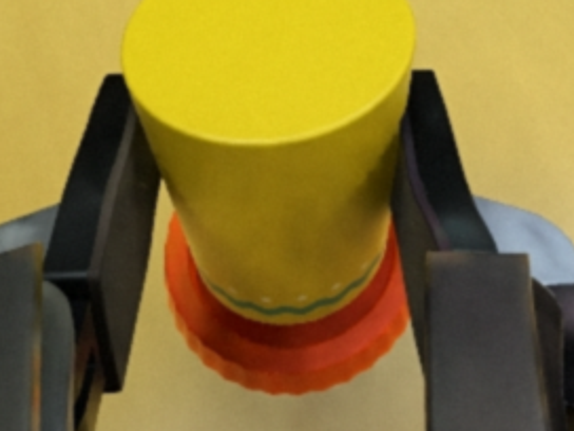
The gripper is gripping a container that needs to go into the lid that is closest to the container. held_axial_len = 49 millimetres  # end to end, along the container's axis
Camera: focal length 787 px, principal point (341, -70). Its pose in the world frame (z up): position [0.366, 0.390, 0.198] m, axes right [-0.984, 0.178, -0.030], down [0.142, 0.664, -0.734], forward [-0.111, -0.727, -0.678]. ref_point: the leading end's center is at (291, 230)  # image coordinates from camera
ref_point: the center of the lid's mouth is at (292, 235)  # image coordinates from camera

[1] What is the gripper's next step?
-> Tilt the container's top 7° toward the camera, pivoting on its leading end. Move the container 2.6 mm away from the camera. Then push it straight in.
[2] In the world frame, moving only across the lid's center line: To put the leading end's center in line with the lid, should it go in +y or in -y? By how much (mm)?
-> -y, 2.6 mm
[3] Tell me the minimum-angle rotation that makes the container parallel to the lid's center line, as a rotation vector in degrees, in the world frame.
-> [-7, 1, 0]
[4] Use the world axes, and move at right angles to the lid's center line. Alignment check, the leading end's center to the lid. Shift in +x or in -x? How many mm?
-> -x, 0.2 mm
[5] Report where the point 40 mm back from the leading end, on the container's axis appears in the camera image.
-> (273, 71)
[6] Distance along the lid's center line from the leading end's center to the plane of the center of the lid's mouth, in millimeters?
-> 6.9 mm
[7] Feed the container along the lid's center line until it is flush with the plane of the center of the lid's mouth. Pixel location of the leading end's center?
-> (293, 248)
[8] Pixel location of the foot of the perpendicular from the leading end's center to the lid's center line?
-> (290, 217)
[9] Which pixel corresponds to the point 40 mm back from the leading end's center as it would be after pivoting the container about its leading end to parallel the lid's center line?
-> (270, 98)
